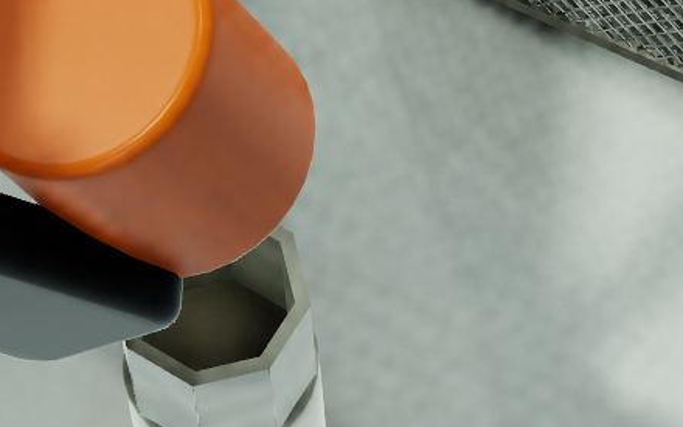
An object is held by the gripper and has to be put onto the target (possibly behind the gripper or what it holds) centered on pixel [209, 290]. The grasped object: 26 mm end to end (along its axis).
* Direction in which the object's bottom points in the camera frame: [0.38, 0.33, 0.87]
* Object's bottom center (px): (189, 150)
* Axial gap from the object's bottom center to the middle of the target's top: 38.1 mm
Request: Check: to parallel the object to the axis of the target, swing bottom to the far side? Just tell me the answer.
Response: Yes
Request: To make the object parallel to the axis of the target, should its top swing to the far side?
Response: No
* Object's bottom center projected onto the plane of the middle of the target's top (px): (207, 292)
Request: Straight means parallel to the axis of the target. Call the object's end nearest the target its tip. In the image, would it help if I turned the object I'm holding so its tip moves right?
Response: No
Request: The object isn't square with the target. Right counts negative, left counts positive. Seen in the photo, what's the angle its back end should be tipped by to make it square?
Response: -19°
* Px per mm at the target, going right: 10.5
